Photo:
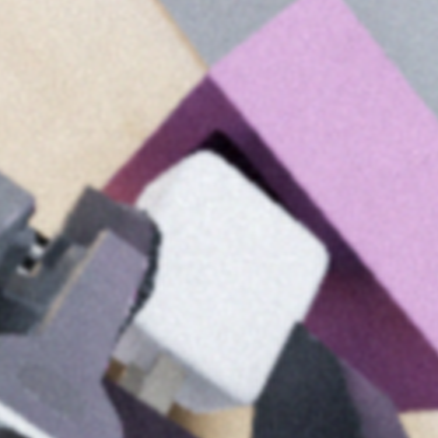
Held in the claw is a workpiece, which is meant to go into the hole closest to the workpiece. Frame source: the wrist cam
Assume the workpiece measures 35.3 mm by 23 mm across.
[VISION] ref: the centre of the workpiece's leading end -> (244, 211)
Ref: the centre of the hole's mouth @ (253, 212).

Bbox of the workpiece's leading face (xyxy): [159, 142, 333, 269]
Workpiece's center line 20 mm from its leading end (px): (200, 289)
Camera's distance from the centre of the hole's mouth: 18.4 cm
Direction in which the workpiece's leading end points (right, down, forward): [0.43, -0.77, 0.47]
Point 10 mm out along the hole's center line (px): (222, 241)
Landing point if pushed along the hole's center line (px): (266, 190)
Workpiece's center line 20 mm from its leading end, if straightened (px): (175, 273)
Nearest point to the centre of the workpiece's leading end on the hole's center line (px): (232, 232)
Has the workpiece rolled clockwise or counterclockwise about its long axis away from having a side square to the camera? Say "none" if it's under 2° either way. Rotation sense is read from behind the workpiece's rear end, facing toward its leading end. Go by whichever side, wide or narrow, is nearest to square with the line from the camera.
Clockwise
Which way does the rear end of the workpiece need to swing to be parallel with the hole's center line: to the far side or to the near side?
Far side
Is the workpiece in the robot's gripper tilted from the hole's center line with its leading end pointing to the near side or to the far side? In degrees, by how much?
6.3° to the far side
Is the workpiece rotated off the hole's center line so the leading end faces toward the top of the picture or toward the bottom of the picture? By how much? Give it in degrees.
15.9° up
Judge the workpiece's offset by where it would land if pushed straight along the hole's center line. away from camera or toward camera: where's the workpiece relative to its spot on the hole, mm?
toward camera, 10.8 mm
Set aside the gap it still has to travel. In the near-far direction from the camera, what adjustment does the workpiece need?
Move it farther from the camera.
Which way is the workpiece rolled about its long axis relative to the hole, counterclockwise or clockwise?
Clockwise
